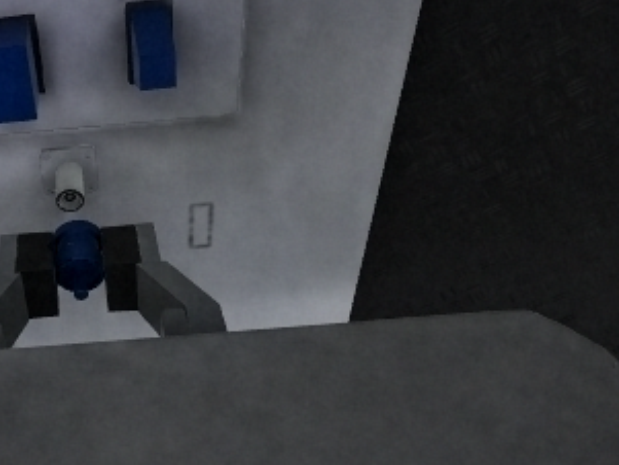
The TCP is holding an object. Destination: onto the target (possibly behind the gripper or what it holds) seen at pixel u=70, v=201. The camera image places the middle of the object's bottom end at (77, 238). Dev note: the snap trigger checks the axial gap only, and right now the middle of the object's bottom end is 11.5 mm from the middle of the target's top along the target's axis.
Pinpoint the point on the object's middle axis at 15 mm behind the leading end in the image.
(80, 276)
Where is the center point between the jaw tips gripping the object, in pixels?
(78, 242)
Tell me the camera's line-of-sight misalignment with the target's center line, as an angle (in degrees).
38
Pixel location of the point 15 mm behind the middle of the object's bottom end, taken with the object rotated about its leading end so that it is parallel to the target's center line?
(79, 275)
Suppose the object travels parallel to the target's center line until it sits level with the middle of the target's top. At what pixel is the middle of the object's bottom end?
(76, 212)
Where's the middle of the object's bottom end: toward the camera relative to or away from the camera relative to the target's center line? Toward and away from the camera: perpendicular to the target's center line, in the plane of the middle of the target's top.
away
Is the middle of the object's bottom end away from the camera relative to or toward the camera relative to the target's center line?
away
